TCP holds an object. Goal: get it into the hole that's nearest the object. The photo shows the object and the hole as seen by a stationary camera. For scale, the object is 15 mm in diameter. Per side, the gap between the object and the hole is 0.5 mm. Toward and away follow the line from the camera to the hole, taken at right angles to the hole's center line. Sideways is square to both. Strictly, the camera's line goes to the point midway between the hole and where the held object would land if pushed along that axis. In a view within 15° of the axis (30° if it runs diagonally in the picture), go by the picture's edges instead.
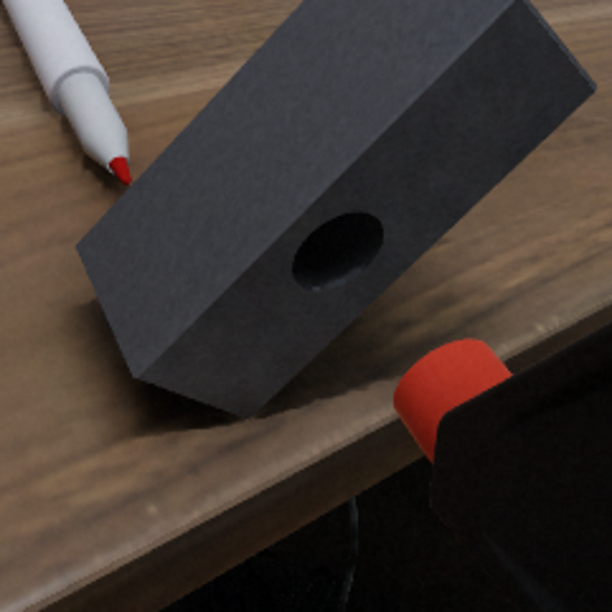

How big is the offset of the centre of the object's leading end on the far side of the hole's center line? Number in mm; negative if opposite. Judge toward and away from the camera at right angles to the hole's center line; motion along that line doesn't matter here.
-1
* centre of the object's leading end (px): (440, 377)
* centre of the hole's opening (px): (338, 252)
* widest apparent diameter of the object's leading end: 113 px
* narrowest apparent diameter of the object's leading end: 55 px
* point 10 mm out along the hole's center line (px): (372, 297)
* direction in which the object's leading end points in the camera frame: [-0.34, -0.57, 0.75]
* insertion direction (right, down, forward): [-0.35, -0.56, 0.75]
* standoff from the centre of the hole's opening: 26 mm
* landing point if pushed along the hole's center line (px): (340, 248)
